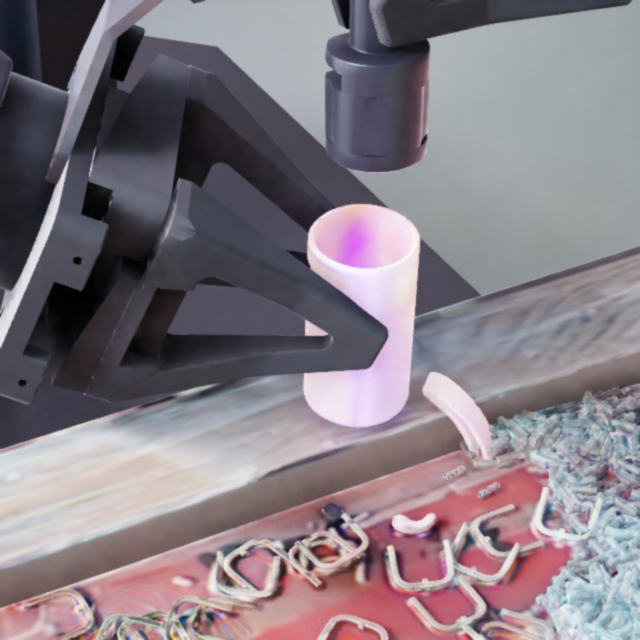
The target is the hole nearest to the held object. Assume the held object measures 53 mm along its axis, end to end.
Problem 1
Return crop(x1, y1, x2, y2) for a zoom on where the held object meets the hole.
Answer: crop(260, 0, 640, 380)
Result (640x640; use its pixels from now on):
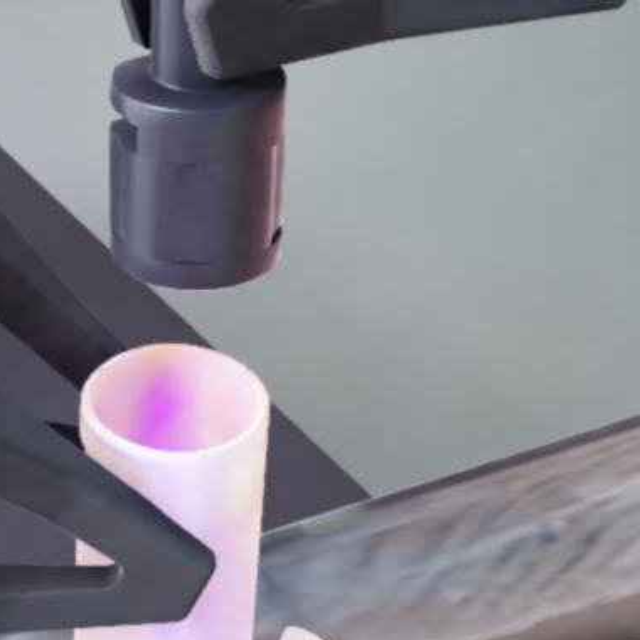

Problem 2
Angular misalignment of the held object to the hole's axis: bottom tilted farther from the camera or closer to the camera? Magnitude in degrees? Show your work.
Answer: Bottom at [195, 254]
30 mm back along its center line: [197, 80]
If it were straight, that would be at [204, 93]
The difference has a component of 13.6 px farther from the camera
At about 3.44 px/mm, that's 13.6 / 3.44 = 4.0 mm
Its rear end leans asin(4.0 / 30) = 8° that way, so its bottom points closer to the camera
Answer: Closer, 8°

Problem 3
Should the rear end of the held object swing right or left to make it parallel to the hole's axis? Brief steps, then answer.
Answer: Bottom at [195, 254]
30 mm back along its center line: [197, 80]
If it were straight, that would be at [204, 93]
The difference has a component of 7.1 px left
At about 6.49 px/mm, that's 7.1 / 6.49 = 1.1 mm
Its rear end leans asin(1.1 / 30) = 2° that way, so its bottom points right
Answer: Right

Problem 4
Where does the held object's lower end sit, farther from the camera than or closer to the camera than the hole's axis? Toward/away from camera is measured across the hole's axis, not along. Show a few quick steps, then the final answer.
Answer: Bottom at [195, 254], hole at [175, 398]
Gap along the axis ≈ 28.2 mm
Pushed straight in, it lands at [188, 394]
Its miss has a component of 4.5 px farther from the camera
Scale that way ≈ 3.66 px/mm
Offset = 4.5 / 3.66 = 1.2 mm
Answer: Farther

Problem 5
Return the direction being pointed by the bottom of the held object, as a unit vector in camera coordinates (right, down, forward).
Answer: [0.00, 0.85, 0.53]

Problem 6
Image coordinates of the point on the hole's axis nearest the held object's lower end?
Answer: [182, 257]

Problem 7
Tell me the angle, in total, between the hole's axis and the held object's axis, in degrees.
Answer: 8°
